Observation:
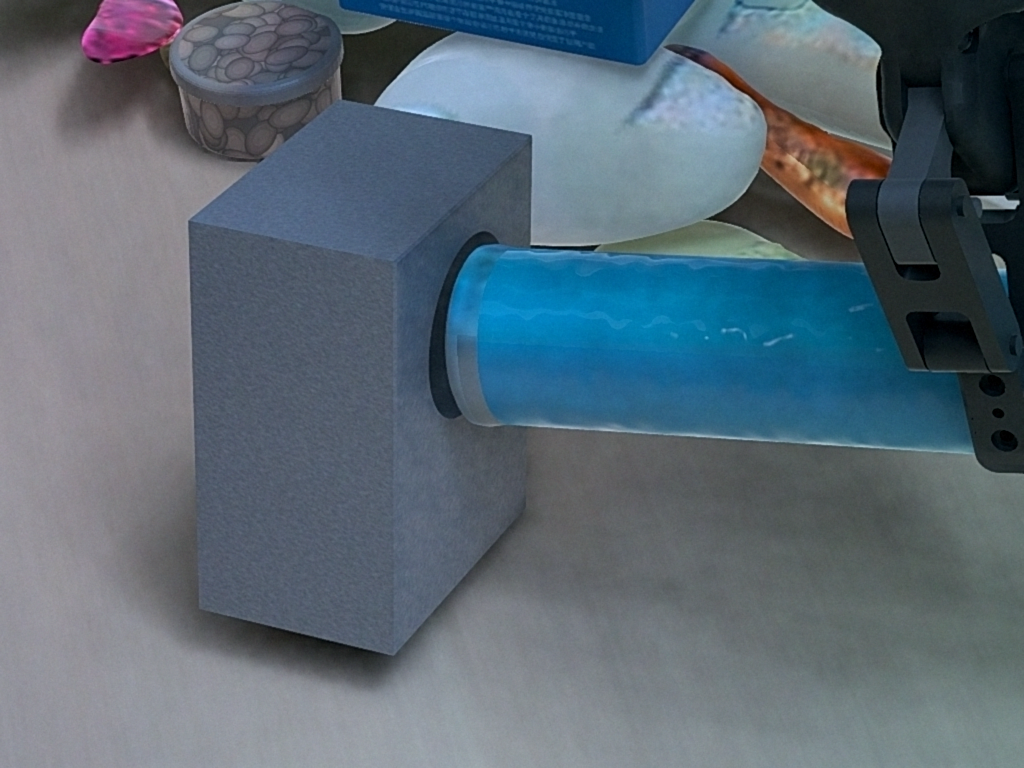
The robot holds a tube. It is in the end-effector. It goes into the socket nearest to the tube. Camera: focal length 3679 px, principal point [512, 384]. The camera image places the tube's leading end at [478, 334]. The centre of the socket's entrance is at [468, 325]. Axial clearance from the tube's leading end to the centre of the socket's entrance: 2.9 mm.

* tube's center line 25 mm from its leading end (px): [568, 339]
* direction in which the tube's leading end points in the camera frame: [-0.92, -0.05, 0.39]
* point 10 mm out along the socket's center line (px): [503, 332]
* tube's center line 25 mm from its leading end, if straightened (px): [568, 353]
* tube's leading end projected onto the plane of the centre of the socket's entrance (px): [468, 332]
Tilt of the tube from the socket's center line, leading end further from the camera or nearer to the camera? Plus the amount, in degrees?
3° further
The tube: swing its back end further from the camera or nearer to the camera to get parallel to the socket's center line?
further
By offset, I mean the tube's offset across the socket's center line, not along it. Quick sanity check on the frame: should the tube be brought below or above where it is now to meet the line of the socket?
Above
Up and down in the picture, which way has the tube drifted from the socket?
Down
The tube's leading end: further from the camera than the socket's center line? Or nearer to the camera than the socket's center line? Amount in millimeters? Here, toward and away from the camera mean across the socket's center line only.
1.1 mm further
